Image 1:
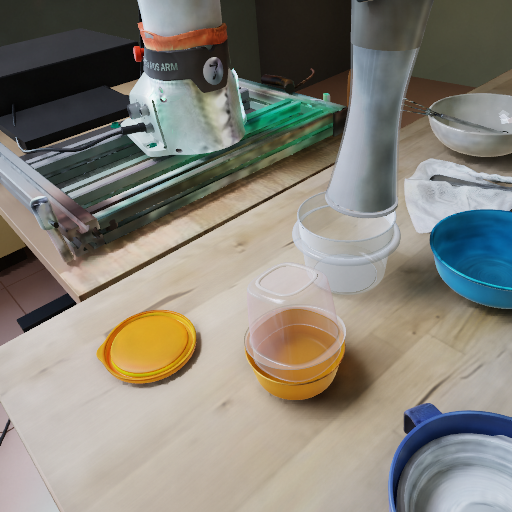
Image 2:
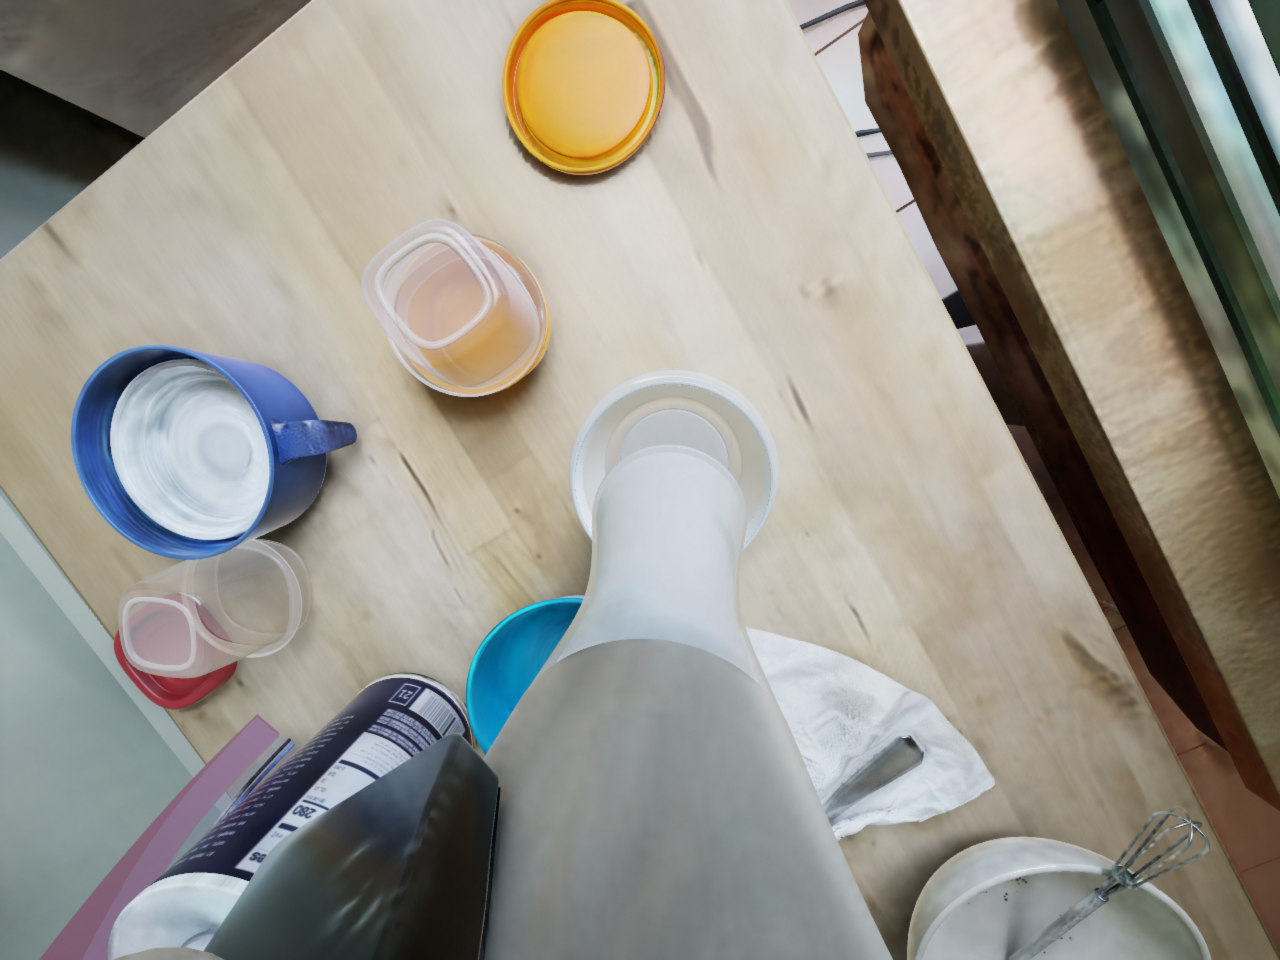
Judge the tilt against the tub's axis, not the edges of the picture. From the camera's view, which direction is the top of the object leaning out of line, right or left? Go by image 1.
Right
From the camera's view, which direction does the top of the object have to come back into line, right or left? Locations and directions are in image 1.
Left
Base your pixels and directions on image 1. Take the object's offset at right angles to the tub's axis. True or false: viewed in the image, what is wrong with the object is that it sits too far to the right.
True
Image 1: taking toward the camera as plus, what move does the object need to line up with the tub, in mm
+4.0 mm
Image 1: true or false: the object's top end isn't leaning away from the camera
false
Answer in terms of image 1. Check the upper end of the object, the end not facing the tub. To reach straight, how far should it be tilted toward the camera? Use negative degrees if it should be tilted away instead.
2°
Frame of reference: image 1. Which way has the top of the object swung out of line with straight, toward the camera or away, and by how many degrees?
Away from the camera, 2°
